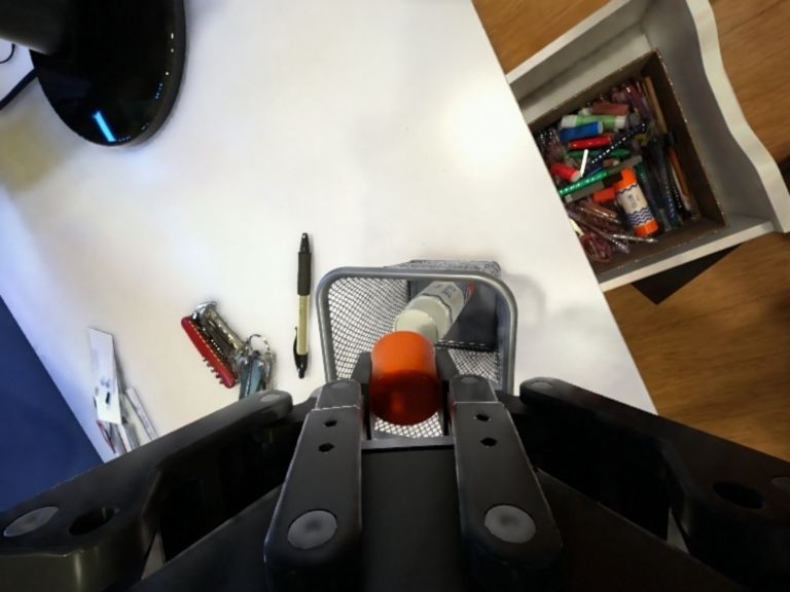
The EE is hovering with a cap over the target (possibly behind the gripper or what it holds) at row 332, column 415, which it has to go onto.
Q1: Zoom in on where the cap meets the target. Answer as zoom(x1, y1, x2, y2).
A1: zoom(310, 250, 490, 430)
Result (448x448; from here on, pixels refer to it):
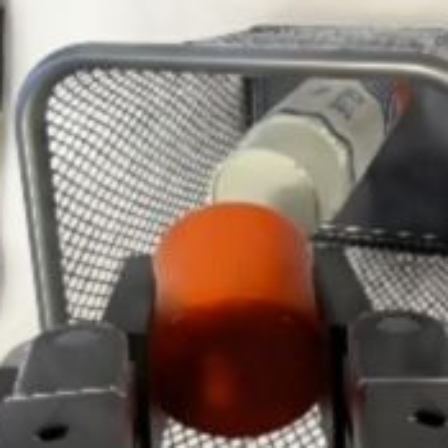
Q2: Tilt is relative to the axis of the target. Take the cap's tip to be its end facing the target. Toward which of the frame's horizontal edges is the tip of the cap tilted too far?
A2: Toward the top edge
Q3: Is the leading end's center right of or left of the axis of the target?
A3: Right
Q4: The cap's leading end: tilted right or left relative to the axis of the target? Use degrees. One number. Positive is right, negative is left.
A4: -21
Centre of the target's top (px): (262, 205)
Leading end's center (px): (233, 269)
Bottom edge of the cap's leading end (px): (232, 333)
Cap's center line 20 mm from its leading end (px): (236, 353)
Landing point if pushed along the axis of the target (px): (284, 205)
